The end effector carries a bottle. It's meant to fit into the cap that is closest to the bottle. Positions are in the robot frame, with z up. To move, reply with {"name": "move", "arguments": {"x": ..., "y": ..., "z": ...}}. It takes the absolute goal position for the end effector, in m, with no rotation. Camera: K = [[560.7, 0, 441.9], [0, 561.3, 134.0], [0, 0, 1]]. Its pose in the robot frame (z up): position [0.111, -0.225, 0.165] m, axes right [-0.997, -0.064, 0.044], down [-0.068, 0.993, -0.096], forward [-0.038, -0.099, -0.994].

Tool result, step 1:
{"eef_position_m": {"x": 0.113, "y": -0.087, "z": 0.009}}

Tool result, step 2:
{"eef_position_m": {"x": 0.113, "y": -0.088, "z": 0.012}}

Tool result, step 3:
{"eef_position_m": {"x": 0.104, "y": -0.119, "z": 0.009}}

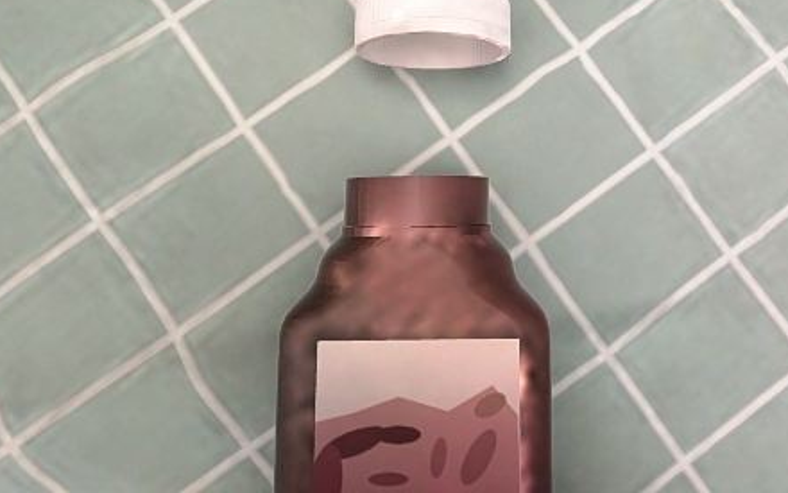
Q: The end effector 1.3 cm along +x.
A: {"name": "move", "arguments": {"x": 0.117, "y": -0.119, "z": 0.009}}
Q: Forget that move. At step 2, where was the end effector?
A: {"x": 0.113, "y": -0.088, "z": 0.012}
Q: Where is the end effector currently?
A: {"x": 0.104, "y": -0.119, "z": 0.009}
